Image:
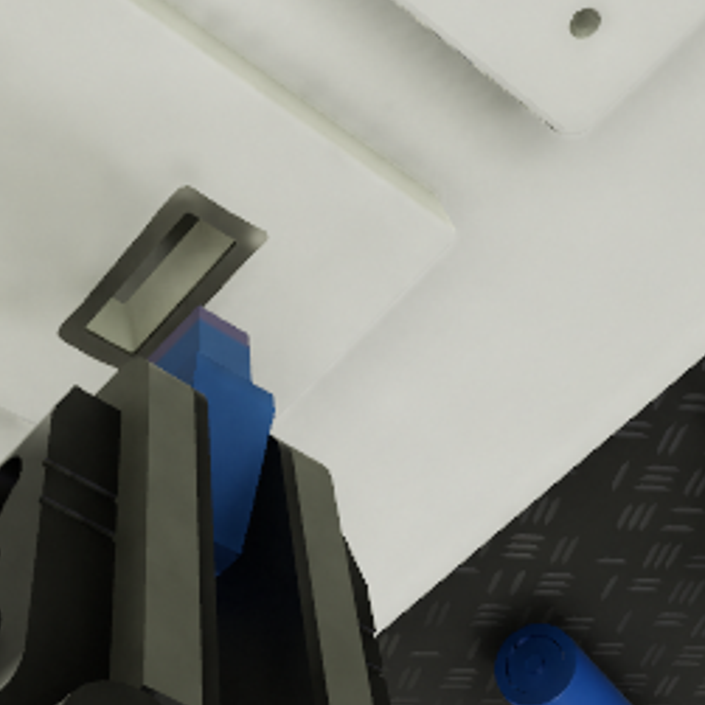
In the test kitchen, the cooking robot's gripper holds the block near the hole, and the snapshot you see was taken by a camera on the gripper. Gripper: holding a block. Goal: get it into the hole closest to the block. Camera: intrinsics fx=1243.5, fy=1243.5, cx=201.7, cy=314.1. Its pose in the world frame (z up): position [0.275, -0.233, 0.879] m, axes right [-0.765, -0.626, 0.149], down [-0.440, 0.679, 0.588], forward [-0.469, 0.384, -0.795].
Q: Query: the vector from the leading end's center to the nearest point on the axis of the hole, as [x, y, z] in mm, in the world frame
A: [0.9, -1.8, 0.0]
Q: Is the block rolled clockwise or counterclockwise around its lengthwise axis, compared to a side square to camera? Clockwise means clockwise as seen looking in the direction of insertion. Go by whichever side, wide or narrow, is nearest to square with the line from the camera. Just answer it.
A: clockwise
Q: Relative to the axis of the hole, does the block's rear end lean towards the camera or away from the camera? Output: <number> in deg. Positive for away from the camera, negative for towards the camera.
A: 1
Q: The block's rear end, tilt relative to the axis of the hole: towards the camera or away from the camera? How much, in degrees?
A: 1° away
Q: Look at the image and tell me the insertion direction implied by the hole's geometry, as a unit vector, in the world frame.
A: [0.00, 0.00, -1.00]
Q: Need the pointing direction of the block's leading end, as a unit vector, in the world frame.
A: [-0.08, -0.12, -0.99]
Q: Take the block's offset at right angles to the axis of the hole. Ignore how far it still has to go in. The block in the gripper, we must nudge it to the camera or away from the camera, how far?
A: To the camera, 1.9 mm.
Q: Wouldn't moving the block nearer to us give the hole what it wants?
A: Yes
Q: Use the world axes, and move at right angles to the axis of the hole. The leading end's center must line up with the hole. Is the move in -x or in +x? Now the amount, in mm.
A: 0.9 mm +x
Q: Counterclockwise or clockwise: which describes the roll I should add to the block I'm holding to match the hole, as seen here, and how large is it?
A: Clockwise, 2°.
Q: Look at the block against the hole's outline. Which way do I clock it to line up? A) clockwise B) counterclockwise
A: A
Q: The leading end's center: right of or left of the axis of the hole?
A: left
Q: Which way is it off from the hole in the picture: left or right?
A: Left
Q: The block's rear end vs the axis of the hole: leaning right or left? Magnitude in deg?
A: 8° left
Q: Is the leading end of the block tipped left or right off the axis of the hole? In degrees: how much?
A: 8° right
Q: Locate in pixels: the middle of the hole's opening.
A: [159, 286]
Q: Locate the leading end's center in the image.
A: [171, 373]
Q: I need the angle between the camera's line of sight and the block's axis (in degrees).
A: 41
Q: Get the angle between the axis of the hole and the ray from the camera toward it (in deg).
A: 36
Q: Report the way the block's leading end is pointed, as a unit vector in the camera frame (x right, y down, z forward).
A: [-0.01, -0.62, 0.78]
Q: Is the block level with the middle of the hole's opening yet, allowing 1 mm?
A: no
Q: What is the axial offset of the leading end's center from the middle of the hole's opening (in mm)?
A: 13.2
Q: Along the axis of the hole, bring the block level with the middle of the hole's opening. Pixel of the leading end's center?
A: [156, 301]
